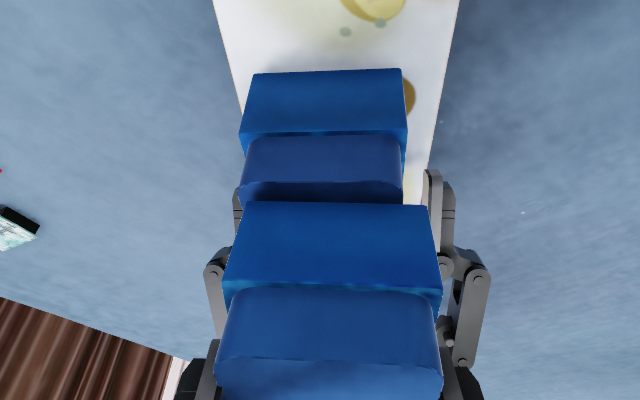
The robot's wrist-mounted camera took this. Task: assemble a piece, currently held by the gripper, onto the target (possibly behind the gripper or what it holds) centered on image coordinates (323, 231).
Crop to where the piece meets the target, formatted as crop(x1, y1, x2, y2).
crop(190, 10, 580, 400)
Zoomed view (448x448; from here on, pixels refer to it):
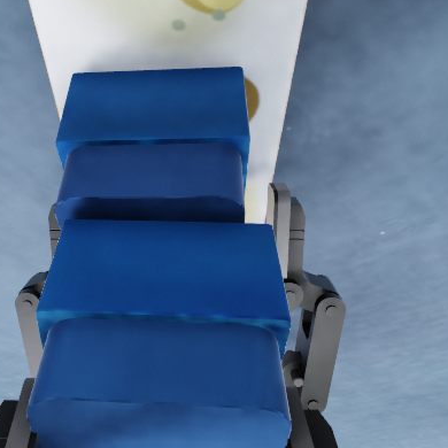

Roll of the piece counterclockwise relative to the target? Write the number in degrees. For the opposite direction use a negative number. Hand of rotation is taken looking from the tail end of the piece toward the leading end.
-3

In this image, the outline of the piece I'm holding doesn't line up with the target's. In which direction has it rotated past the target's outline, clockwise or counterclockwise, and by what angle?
Clockwise, 3°.

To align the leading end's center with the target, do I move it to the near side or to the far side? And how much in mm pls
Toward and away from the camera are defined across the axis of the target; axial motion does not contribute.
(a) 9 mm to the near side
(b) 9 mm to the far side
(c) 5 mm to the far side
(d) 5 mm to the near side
a

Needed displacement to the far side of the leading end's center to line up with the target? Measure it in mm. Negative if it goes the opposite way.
-9

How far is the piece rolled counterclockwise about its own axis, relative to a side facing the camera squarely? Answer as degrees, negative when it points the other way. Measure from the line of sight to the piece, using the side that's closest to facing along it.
2

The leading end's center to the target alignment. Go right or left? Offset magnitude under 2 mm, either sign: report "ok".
left

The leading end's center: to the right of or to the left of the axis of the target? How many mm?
5 mm right

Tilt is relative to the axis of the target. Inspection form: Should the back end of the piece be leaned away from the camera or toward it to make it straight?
The back end should be leaned 13° away from the camera.

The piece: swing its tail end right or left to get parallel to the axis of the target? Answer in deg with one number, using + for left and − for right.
0

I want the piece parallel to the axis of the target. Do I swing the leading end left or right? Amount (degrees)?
0°
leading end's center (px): (166, 294)
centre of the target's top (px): (153, 254)
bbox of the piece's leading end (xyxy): [62, 218, 274, 357]
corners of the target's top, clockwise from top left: (47, 198), (247, 195), (238, 299), (84, 297)
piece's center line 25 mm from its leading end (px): (163, 355)
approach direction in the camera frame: [0.06, -0.78, 0.62]
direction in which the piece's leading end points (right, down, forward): [0.06, -0.61, 0.79]
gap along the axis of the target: 10 mm
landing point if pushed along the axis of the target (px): (167, 270)
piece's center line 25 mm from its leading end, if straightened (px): (163, 365)
